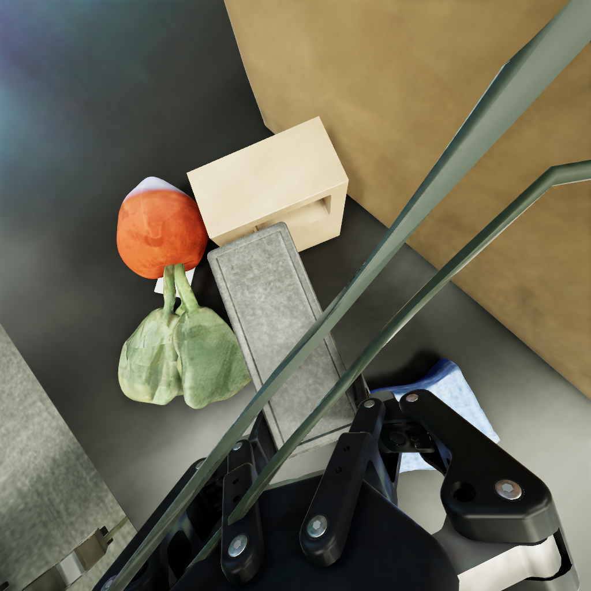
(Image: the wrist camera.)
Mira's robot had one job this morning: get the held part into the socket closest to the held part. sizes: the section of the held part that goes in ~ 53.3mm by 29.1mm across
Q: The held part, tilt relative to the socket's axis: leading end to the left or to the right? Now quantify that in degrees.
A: 0°
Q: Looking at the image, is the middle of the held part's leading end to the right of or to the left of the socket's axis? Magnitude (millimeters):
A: left, 33.2 mm
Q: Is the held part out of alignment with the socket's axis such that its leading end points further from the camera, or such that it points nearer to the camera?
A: nearer
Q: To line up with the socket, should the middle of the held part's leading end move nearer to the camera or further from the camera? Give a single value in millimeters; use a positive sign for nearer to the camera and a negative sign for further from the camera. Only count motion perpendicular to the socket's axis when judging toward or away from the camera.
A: -9.1
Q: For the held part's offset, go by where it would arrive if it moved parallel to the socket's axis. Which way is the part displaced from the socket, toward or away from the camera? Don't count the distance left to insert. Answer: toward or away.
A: toward
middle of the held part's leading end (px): (250, 242)
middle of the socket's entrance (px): (293, 220)
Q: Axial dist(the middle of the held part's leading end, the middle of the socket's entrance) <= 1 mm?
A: no
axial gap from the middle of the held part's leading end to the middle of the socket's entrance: 7.1 mm
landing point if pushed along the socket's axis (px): (246, 233)
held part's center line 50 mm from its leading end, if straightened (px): (276, 312)
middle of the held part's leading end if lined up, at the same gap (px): (297, 229)
